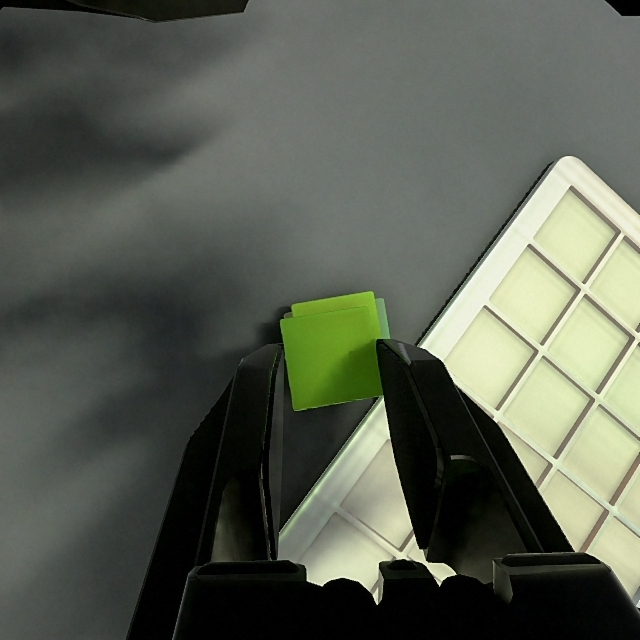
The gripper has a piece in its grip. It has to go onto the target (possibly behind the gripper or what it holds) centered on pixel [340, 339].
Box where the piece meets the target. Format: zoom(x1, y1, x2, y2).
zoom(200, 290, 430, 520)
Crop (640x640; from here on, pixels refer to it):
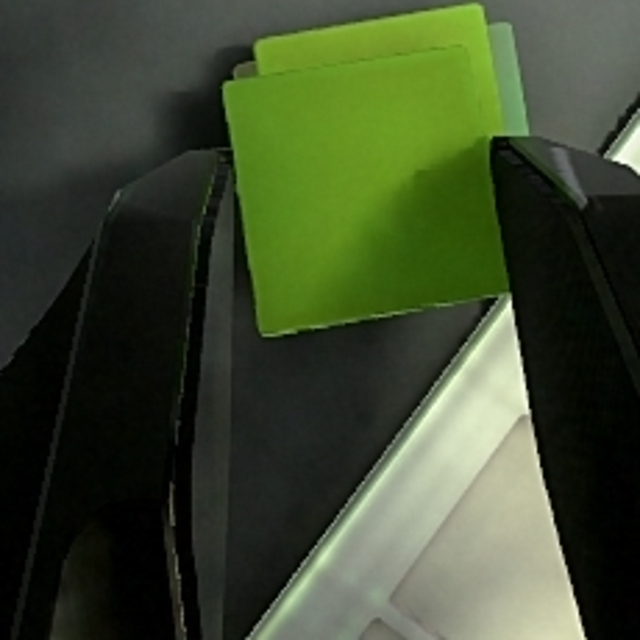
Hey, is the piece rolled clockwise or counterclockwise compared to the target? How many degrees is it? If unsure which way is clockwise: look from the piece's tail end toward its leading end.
Clockwise, 2 degrees
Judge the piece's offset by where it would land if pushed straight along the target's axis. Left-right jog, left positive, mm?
-4.1 mm
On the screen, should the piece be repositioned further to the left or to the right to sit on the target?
It should be repositioned further to the right.
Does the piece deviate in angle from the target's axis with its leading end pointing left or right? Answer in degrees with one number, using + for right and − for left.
6
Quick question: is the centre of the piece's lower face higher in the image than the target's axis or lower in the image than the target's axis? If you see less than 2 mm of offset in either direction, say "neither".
Lower
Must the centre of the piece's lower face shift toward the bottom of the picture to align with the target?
No
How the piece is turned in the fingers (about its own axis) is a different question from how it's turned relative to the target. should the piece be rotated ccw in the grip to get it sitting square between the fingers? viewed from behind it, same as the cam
no
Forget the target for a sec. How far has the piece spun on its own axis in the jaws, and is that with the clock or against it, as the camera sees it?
9 degrees against the clock
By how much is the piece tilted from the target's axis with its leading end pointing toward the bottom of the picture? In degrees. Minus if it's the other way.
16
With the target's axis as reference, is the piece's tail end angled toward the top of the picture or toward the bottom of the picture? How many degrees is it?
Up, 16 degrees
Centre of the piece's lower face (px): (365, 189)
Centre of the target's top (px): (390, 137)
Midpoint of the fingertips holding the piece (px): (368, 170)
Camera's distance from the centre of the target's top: 12.1 cm
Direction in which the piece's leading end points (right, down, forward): [-0.04, 0.32, 0.95]
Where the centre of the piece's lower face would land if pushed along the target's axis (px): (355, 186)
